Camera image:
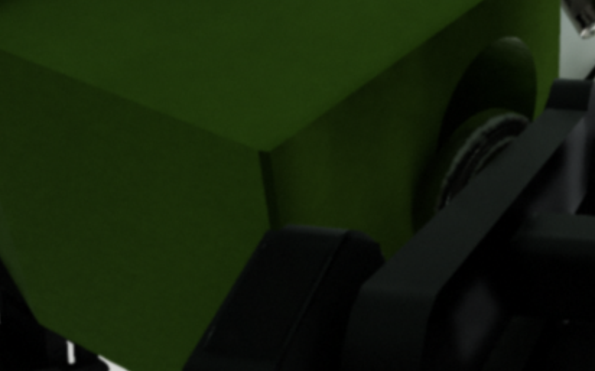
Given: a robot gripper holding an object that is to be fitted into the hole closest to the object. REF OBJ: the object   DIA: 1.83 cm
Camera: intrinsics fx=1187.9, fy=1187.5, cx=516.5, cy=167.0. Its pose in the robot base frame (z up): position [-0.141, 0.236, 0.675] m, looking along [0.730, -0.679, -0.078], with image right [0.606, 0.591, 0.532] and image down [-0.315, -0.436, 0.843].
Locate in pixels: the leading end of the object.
(469, 189)
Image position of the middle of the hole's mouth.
(488, 127)
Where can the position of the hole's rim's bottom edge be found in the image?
(457, 214)
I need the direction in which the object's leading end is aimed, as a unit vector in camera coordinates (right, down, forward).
[-0.81, -0.32, 0.50]
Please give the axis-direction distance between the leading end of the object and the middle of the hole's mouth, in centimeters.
0.1 cm
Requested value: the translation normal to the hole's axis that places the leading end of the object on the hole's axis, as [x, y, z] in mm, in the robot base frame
[4.4, 3.6, -3.9]
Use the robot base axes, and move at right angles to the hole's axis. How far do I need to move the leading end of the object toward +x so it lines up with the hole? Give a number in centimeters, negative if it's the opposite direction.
0.4
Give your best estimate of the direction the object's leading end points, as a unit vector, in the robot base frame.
[-0.03, -0.67, -0.74]
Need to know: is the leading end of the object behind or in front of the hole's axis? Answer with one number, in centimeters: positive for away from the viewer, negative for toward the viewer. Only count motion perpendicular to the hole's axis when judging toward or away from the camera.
-0.1
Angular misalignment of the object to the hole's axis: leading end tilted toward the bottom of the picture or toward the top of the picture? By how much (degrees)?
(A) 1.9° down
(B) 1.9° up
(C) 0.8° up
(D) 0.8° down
B
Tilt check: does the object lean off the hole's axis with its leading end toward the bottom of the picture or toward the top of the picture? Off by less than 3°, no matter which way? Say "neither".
neither
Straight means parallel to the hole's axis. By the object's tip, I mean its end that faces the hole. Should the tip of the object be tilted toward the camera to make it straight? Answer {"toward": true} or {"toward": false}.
{"toward": true}
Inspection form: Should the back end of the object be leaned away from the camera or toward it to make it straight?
The back end should be leaned 4.0° away from the camera.
